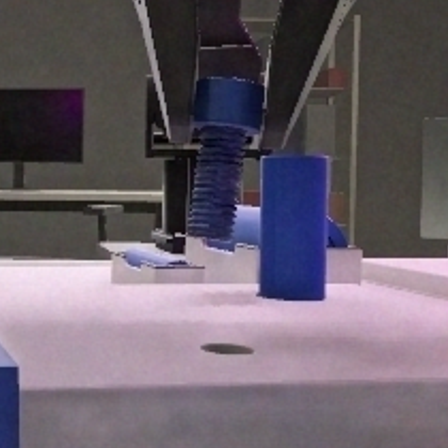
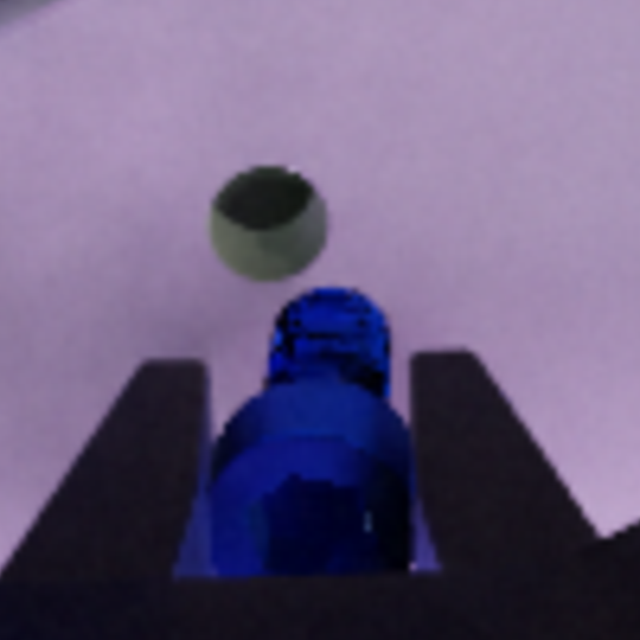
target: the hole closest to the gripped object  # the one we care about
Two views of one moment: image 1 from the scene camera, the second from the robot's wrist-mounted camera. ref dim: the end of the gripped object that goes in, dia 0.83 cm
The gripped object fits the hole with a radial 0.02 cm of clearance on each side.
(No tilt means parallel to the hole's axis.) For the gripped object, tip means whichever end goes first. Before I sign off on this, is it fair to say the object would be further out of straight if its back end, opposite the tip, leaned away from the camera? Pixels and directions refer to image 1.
Yes

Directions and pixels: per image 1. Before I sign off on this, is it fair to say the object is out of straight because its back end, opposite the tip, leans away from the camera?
Yes

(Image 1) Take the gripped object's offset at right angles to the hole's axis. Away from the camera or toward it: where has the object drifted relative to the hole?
Away from it

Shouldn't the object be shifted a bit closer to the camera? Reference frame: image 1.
Yes
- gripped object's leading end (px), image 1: (209, 239)
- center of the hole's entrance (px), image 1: (227, 348)
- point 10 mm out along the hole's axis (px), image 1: (228, 291)
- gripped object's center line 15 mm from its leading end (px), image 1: (221, 157)
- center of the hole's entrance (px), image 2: (268, 224)
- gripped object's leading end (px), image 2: (331, 338)
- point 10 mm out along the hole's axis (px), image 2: (274, 262)
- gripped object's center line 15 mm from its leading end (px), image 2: (318, 435)
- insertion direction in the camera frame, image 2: [-0.05, -0.11, 0.99]
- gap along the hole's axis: 19.0 mm
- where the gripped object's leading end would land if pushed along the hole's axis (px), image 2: (315, 259)
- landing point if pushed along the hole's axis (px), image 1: (207, 343)

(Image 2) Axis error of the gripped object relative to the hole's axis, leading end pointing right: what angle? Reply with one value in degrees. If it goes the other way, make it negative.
8

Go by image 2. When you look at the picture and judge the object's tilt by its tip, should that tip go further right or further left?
The tip should go further left.
